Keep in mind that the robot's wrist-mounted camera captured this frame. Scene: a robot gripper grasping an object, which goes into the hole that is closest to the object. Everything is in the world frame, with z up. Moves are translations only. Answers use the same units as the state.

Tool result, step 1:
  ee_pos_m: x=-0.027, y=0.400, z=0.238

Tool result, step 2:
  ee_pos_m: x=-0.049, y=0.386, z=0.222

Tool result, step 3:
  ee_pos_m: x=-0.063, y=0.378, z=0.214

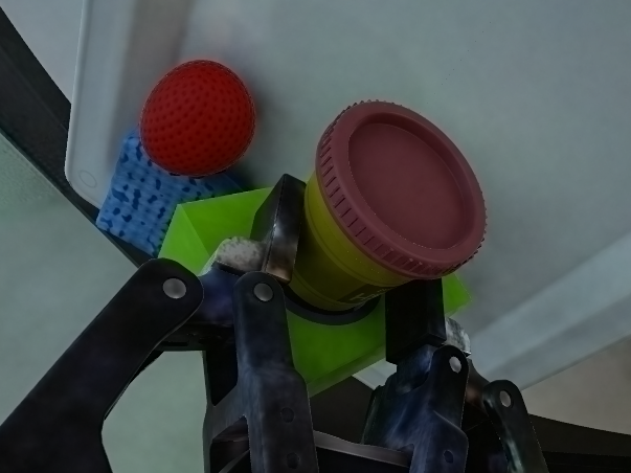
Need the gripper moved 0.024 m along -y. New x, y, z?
x=-0.063, y=0.354, z=0.214
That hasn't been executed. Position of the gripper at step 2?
x=-0.049, y=0.386, z=0.222
